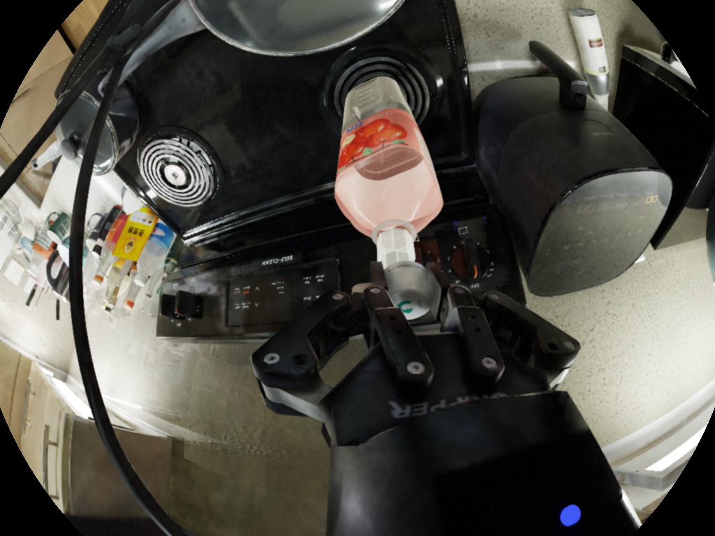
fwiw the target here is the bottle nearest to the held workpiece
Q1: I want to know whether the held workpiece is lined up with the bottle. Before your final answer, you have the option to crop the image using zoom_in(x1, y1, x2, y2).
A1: zoom_in(350, 220, 450, 320)
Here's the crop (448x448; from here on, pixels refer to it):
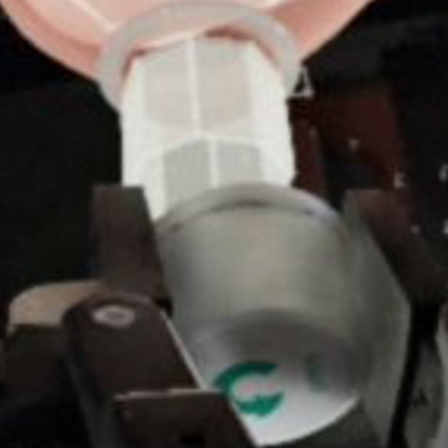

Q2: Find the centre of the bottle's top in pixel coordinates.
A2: x=208, y=185

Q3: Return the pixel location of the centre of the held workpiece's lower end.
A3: x=243, y=259

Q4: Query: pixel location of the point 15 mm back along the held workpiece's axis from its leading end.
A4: x=256, y=338

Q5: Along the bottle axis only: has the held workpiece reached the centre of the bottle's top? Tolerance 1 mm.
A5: no

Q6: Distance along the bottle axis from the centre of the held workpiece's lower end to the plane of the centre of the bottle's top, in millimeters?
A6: 14 mm

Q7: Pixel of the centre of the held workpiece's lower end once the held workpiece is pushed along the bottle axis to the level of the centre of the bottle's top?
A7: x=236, y=181

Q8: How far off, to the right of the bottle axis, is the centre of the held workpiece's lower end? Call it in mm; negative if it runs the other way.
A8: 4

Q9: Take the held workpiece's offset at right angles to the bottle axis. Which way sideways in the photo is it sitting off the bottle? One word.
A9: right

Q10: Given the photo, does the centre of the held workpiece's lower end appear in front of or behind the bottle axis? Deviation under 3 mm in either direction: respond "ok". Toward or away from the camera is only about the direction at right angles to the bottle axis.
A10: ok

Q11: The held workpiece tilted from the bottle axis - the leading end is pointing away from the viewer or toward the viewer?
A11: away

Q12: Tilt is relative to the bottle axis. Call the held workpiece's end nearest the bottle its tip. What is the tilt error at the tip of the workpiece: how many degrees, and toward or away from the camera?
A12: 12° away from the camera

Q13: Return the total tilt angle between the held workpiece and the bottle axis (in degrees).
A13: 12
